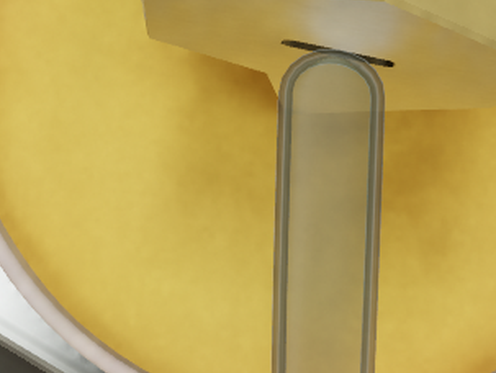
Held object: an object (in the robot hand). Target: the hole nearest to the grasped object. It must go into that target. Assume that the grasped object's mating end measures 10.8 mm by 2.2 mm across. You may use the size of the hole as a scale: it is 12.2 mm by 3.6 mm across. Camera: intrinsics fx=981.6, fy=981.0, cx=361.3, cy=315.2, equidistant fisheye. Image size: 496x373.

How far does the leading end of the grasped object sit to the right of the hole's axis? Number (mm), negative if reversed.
-0.6

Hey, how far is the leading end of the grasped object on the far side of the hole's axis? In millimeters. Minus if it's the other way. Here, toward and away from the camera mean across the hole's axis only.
-2.5

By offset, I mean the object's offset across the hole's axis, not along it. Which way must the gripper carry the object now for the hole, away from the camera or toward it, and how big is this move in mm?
Away from the camera, 2.5 mm.

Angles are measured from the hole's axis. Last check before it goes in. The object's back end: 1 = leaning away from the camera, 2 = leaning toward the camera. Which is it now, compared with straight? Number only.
2

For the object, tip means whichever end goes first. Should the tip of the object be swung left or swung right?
It should be swung right.

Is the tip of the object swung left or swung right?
It's swung left.
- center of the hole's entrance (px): (338, 53)
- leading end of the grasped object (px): (333, 50)
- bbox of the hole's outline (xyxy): [281, 40, 395, 67]
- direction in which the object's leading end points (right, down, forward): [0.03, -1.00, -0.03]

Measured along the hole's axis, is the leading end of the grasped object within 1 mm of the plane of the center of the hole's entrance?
yes
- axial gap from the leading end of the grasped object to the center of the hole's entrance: 0.3 mm
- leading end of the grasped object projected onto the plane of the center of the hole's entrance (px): (334, 47)
